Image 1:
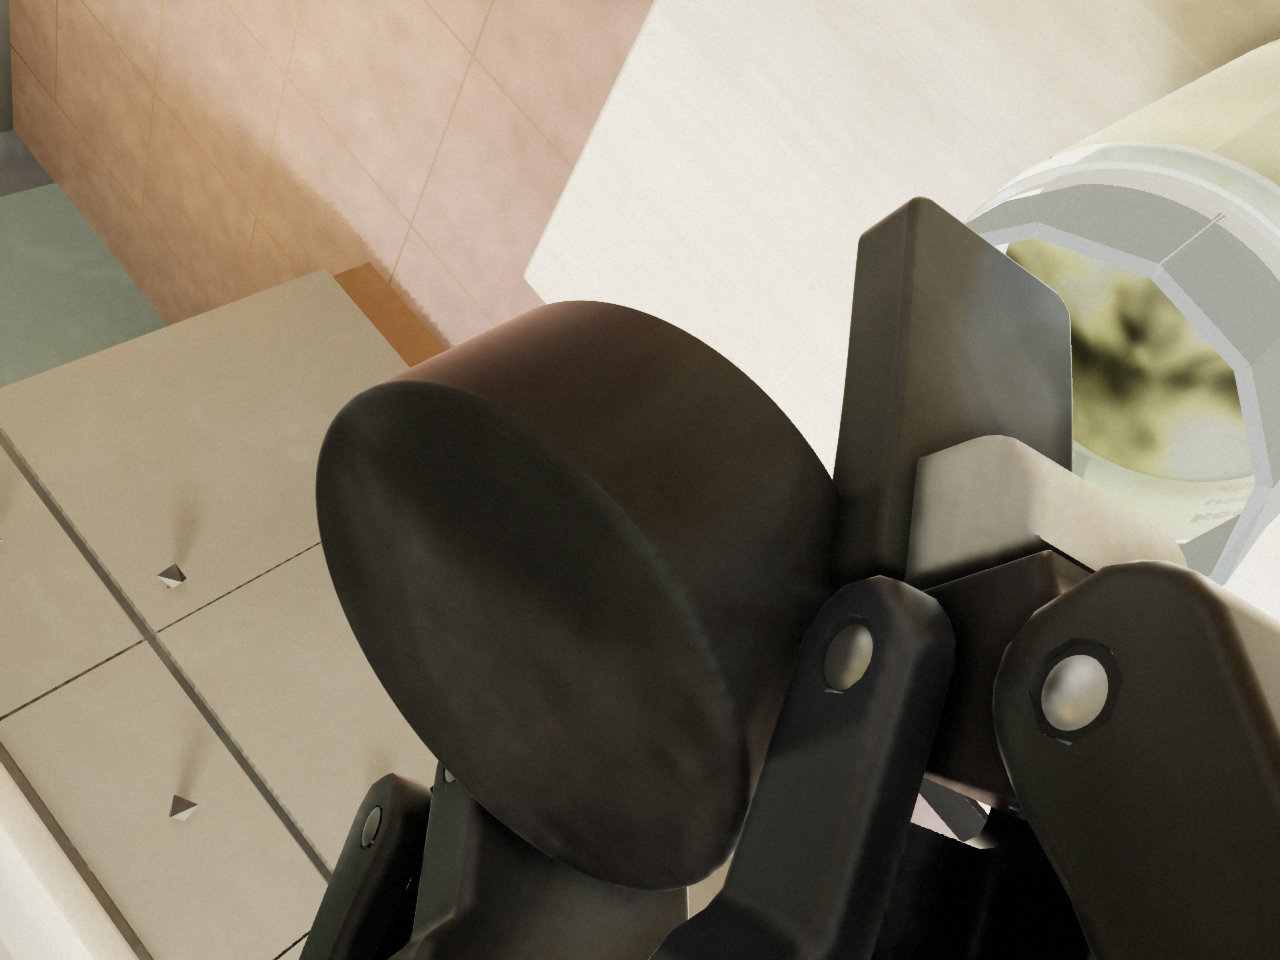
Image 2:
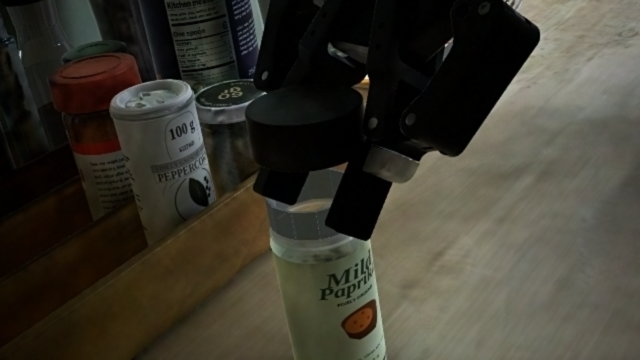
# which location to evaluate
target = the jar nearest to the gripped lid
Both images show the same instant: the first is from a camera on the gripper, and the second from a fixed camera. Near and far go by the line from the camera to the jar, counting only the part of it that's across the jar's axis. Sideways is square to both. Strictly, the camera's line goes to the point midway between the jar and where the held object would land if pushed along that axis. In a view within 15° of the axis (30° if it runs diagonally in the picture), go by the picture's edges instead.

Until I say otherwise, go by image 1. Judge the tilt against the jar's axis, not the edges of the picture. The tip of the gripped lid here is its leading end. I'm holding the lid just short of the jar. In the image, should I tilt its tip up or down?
Down
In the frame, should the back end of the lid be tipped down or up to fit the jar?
up
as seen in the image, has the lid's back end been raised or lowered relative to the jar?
it's been lowered.
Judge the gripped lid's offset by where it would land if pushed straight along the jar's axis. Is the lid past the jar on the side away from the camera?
Yes
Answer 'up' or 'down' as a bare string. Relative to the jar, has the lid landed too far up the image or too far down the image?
up
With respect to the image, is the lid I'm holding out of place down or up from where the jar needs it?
up
